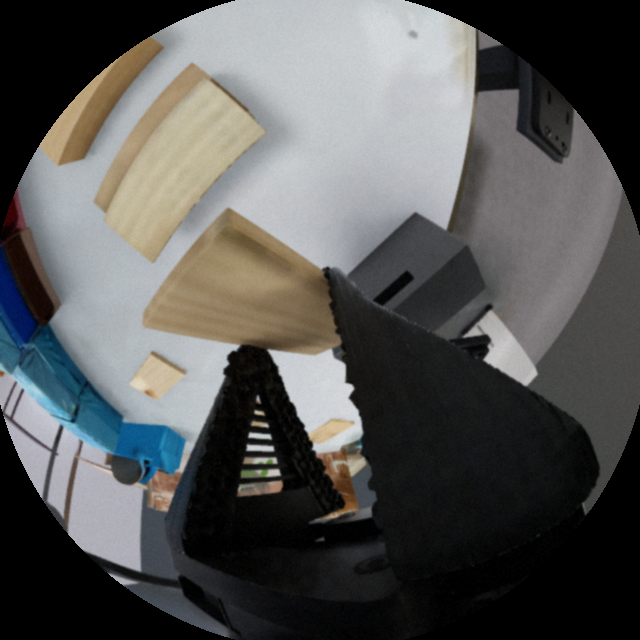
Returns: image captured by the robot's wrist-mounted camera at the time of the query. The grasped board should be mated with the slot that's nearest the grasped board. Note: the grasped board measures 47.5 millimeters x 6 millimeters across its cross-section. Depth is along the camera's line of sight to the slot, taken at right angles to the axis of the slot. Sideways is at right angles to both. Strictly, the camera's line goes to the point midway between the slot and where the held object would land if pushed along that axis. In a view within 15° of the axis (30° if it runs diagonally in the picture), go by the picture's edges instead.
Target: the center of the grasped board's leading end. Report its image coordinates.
(346, 336)
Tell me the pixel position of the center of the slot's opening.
(379, 301)
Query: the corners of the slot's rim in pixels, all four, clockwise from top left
(347, 322), (407, 269), (414, 278), (350, 332)
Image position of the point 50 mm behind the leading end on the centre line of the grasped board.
(291, 319)
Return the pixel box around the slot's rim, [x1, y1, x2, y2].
[347, 269, 414, 332]
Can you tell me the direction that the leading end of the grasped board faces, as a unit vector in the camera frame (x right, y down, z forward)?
[0.52, 0.20, 0.83]
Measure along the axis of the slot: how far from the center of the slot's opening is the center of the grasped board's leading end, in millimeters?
9.5 mm
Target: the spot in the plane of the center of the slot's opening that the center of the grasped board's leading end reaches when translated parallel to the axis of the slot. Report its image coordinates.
(357, 343)
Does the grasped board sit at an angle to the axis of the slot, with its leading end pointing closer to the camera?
No
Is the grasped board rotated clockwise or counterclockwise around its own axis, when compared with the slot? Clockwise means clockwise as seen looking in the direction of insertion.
Clockwise
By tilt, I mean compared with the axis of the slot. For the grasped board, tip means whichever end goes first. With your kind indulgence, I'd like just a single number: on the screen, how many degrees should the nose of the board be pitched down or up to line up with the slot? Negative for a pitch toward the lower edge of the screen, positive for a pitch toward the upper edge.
-3°
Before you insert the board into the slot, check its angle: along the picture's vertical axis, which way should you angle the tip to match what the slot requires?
Down
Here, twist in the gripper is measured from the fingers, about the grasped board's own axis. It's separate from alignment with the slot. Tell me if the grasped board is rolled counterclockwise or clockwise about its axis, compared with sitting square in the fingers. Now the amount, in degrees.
Clockwise, 11 degrees
